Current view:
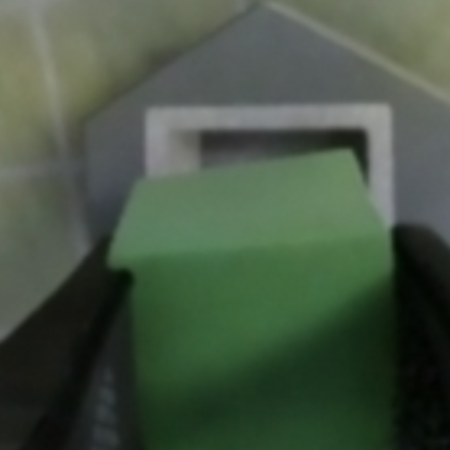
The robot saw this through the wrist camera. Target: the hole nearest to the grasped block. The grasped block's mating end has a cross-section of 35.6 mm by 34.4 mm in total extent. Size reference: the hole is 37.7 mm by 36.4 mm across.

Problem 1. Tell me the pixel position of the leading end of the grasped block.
[256, 261]
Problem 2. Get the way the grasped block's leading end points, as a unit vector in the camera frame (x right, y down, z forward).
[-0.02, -0.23, 0.97]
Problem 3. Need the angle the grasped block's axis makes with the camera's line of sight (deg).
23
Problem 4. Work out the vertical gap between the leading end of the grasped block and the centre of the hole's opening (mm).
16.3
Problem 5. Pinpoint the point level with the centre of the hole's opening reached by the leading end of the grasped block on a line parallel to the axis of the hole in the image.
[275, 238]
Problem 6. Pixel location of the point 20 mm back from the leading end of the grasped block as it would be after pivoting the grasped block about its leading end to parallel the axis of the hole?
[226, 298]
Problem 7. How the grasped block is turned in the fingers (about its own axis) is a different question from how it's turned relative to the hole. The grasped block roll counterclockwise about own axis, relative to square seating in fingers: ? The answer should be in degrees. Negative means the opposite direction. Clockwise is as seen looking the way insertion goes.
7
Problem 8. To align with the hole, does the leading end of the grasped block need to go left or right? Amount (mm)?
1.5 mm left
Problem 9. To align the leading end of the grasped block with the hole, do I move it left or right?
left
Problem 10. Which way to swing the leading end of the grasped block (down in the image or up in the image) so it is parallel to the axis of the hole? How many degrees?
7° down
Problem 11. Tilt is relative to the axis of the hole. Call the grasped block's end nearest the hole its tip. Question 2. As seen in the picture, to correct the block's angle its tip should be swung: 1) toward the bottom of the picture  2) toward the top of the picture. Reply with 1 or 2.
1
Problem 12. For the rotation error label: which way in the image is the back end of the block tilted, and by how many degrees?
Right, 14°
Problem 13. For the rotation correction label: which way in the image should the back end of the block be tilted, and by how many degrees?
Left, 14°
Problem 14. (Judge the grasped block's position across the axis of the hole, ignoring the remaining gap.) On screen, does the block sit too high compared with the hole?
No
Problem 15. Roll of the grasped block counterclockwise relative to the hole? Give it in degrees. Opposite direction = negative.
5
